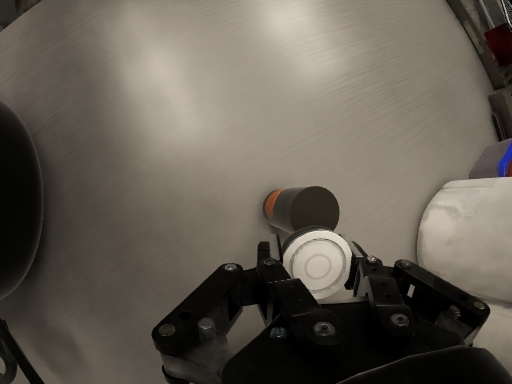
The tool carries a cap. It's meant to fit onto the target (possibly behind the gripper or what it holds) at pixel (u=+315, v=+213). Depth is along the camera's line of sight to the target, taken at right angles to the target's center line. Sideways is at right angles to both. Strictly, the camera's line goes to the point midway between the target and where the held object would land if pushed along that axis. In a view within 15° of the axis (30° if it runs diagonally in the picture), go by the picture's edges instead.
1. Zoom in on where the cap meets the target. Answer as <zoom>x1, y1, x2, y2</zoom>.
<zoom>190, 160, 370, 340</zoom>
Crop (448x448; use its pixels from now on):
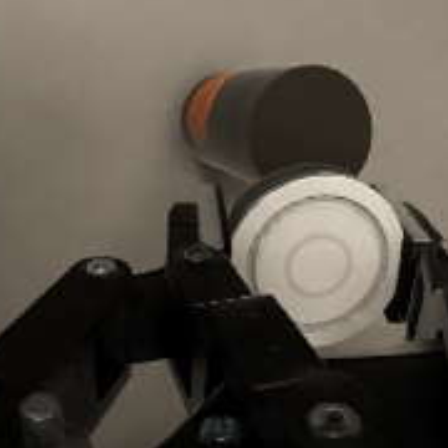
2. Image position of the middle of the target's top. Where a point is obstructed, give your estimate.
(313, 134)
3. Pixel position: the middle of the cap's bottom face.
(305, 246)
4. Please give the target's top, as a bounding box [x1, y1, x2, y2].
[248, 65, 372, 201]
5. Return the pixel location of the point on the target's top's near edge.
(251, 110)
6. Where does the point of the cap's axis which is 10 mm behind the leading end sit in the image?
(315, 261)
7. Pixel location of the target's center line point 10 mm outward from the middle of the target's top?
(327, 136)
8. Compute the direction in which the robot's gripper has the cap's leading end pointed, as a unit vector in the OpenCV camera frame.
[-0.01, -0.09, 1.00]
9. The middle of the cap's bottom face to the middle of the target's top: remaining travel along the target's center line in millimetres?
35.8 mm
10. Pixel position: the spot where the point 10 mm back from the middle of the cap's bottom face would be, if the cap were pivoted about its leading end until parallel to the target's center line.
(323, 257)
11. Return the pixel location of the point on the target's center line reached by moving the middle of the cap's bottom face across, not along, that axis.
(374, 144)
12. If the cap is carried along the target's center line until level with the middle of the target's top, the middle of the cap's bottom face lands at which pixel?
(255, 217)
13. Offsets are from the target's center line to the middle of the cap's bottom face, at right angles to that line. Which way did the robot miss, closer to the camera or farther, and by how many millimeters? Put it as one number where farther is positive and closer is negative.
-8.2 mm
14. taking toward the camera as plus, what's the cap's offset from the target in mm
+8.2 mm
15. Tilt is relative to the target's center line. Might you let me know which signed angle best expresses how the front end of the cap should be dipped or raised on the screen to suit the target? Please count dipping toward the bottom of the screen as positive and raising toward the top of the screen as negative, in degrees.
+9°
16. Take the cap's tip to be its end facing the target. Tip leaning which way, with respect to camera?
Away from the camera.
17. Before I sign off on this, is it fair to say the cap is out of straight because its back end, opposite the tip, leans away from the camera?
No
